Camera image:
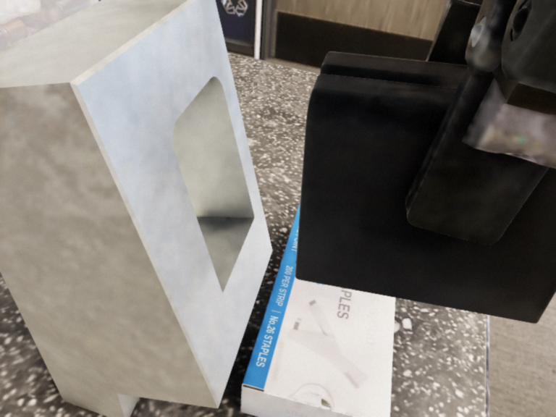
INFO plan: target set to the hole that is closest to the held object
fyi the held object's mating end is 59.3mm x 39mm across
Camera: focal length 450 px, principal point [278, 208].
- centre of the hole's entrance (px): [220, 183]
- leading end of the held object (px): [309, 164]
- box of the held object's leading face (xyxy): [292, 44, 327, 279]
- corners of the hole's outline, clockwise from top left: [218, 69], [254, 217], [222, 293], [166, 130]
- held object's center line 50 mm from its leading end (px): [484, 189]
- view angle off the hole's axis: 67°
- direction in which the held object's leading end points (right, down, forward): [-0.98, -0.15, 0.16]
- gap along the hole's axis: 29.4 mm
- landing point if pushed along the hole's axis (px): [218, 166]
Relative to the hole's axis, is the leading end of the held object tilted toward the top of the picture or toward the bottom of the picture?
up
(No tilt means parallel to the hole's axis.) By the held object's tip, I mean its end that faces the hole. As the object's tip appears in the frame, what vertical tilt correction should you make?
Tip tilted down
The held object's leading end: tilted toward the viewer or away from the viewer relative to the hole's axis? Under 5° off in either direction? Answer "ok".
toward
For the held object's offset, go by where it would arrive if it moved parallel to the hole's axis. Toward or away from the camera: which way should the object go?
Away from the camera
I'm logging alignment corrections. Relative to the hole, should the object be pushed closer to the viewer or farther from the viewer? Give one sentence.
It should be pushed farther from the viewer.
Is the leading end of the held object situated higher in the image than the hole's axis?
yes
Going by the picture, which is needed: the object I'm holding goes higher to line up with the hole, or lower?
lower
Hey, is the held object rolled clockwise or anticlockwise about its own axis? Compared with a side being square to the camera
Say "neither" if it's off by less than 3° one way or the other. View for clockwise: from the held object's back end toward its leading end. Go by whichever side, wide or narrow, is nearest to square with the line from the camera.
anticlockwise
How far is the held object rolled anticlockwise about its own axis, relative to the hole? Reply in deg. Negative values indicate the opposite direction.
-2
